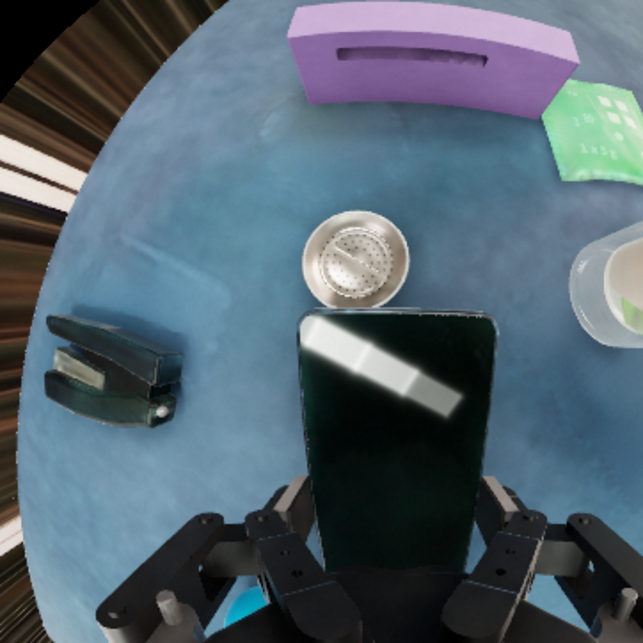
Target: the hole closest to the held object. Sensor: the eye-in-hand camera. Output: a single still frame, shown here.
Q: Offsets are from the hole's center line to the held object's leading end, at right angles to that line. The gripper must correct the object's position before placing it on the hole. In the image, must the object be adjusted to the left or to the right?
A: To the right
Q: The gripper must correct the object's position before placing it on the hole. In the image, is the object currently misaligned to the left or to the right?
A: To the left
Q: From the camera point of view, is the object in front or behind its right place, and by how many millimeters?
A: In front, 8.0 mm
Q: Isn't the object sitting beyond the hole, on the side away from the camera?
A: No
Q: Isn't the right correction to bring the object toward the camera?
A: No
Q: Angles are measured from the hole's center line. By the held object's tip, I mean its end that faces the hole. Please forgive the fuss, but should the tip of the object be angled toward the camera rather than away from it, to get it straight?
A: No
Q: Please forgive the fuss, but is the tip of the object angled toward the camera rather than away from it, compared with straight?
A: Yes
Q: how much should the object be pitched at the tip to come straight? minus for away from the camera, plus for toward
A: -10°
